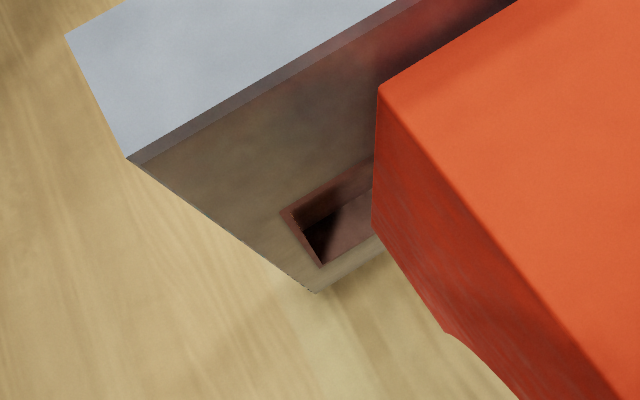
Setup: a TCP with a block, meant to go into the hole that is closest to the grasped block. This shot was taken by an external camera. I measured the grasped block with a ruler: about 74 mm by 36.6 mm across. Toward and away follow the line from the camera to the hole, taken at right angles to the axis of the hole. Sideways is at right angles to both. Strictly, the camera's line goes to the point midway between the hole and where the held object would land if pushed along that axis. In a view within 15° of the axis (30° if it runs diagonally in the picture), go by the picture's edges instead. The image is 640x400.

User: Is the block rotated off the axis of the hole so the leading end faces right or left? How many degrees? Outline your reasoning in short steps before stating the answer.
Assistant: Leading end at [443, 136]
50 mm back along its center line: [615, 348]
If it were straight, that would be at [610, 350]
The difference has a component of 4.7 px right
At about 5.89 px/mm, that's 4.7 / 5.89 = 0.8 mm
Its back end leans asin(0.8 / 50) = 1° that way, so its leading end points left
Answer: Left, 1°

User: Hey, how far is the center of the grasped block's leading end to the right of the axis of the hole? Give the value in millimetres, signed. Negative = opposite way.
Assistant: +25.0

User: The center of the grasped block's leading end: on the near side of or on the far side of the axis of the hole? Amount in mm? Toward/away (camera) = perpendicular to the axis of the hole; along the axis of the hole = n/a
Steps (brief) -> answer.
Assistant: Leading end at [443, 136], hole at [367, 211]
Gap along the axis ≈ 2.2 mm
Pushed straight in, it lands at [437, 129]
Its miss has a component of 26.4 px to the near side
Scale that way ≈ 0.96 px/mm
Offset = 26.4 / 0.96 = 27.5 mm
Answer: Near side, 27.5 mm

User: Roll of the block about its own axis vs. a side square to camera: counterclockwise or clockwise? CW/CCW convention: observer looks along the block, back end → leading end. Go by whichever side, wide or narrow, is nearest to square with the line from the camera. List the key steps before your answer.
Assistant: Across its leading end, its midline runs from [371, 182] to [513, 92]
Square to the camera, that would run from [375, 189] to [518, 77]
So it's rolled about 23° clockwise
Answer: Clockwise

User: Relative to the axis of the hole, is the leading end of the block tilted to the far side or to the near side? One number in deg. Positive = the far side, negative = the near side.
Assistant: 0

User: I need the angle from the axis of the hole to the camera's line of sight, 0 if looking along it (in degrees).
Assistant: 78°

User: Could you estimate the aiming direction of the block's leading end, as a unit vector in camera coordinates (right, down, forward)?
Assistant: [-0.53, -0.80, 0.30]
